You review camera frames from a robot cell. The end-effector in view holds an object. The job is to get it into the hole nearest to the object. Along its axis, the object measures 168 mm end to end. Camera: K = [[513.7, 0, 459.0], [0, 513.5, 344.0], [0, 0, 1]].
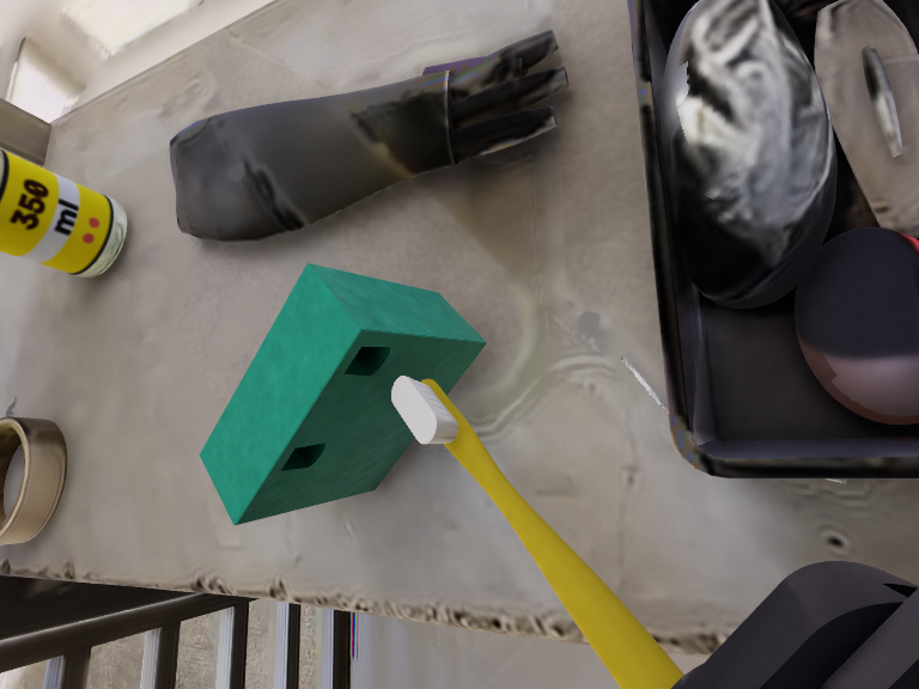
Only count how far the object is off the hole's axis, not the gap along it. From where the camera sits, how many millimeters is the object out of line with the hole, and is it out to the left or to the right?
5.9 mm, to the right

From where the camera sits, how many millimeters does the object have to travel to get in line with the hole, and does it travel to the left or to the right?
5.9 mm, to the left

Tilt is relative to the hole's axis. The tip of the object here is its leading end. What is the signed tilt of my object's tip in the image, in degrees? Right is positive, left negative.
2°

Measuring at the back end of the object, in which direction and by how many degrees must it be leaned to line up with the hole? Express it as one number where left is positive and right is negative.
-2°

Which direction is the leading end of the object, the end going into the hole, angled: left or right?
right

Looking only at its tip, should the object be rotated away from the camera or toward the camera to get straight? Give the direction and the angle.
Toward the camera, 19°
